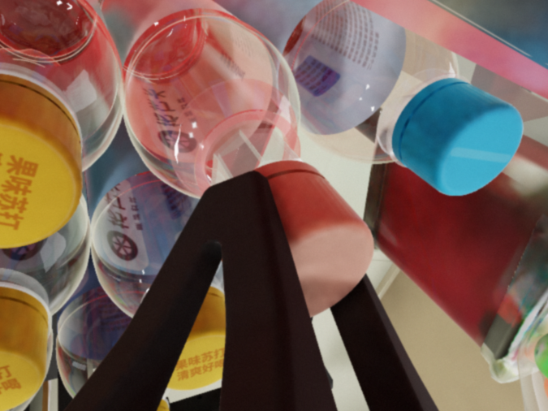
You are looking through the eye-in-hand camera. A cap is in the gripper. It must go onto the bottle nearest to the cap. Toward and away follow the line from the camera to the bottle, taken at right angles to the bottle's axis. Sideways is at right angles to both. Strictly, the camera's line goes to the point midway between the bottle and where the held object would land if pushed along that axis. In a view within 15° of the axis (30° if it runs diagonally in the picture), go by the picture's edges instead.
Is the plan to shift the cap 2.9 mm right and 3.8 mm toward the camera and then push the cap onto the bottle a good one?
No. That move goes the wrong way. Tilt the cap's tail end 4.8° toward the camera, pivoting on its leading end. Move the cap 2.9 mm right and 3.8 mm away from the camera. Then slide it straight on.
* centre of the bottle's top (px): x=274, y=199
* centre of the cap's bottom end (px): x=270, y=215
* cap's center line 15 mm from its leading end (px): x=301, y=260
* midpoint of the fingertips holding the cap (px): x=280, y=209
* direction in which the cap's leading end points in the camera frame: [-0.38, -0.62, 0.68]
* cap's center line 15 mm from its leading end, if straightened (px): x=298, y=258
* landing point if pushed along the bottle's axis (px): x=258, y=196
